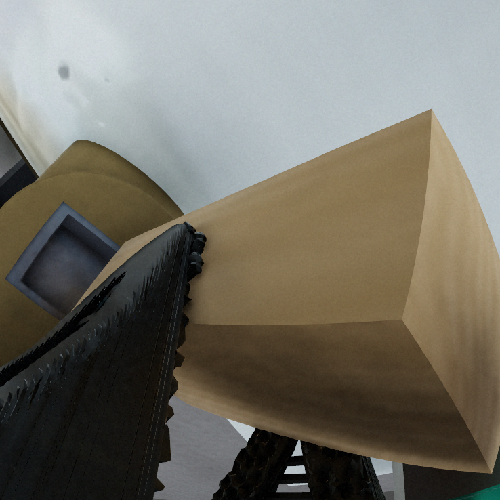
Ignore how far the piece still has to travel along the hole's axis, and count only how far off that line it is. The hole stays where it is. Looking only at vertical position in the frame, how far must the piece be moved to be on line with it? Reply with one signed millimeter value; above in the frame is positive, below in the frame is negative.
+16.8 mm
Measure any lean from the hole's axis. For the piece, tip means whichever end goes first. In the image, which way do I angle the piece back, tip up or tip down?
Tip down
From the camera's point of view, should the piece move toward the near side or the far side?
Toward the near side.
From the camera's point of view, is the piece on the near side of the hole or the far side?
The far side.
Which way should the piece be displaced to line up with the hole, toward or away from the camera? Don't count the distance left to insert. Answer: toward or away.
toward
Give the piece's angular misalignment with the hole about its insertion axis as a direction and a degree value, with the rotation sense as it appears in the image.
clockwise 4.2 deg
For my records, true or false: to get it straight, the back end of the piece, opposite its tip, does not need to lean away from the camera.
False
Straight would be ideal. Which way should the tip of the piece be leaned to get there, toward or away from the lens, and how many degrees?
Toward the lens, 4.9°
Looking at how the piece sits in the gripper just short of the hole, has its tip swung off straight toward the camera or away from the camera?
Its tip has swung 4.9° away from the camera.
